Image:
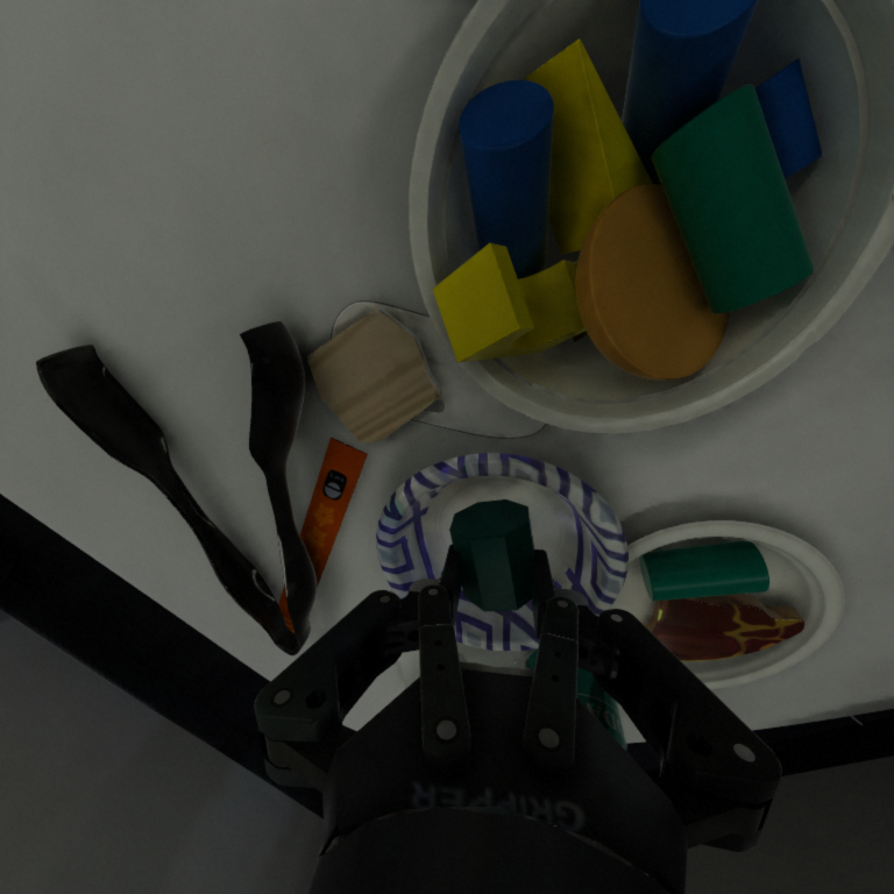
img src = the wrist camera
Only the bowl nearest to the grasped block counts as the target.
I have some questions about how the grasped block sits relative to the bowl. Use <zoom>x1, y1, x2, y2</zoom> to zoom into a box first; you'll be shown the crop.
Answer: <zoom>300, 260, 830, 790</zoom>
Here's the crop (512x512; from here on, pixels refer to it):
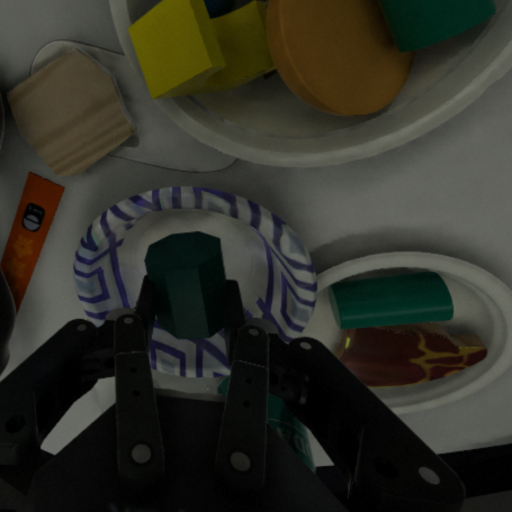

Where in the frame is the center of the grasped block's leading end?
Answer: (190, 263)

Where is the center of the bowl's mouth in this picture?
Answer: (187, 298)

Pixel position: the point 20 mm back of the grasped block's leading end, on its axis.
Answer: (189, 283)

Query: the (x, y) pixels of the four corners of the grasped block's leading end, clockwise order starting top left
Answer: (168, 234), (201, 230), (212, 292), (180, 294)

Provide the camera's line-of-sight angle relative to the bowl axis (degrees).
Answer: 43.8

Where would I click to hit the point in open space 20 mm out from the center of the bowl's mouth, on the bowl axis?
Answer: (185, 323)

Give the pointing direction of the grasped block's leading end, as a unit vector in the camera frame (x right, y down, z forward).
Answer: [0.16, -0.31, 0.94]

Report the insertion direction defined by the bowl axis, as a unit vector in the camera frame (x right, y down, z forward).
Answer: [0.16, -0.44, 0.88]

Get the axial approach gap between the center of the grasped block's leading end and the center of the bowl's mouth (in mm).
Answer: 5.6

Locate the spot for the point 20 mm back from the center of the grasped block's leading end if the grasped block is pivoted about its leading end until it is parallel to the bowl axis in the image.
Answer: (189, 288)

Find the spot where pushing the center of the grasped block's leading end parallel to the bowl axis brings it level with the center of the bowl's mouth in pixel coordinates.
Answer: (191, 257)

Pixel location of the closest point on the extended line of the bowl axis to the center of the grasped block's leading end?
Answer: (187, 305)

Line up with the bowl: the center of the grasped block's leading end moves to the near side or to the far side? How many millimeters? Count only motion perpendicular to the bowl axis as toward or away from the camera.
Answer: 31.9 mm to the far side

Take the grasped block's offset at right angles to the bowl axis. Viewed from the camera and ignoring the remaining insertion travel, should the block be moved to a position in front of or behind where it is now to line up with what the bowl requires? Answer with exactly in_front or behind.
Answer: behind

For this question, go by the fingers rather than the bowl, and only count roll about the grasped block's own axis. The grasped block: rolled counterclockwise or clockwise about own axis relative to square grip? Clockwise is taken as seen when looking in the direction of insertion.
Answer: Counterclockwise

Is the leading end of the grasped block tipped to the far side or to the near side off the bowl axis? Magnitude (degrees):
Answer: 8.3 degrees to the far side

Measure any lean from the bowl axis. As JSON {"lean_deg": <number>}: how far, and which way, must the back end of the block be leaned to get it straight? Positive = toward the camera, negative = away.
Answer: {"lean_deg": -8.3}

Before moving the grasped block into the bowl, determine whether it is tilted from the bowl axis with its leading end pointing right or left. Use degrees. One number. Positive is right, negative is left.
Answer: 0.5

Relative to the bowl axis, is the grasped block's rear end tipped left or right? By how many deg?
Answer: 0.5 degrees left

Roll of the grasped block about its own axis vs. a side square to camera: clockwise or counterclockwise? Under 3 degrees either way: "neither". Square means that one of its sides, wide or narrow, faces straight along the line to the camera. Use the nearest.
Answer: Counterclockwise
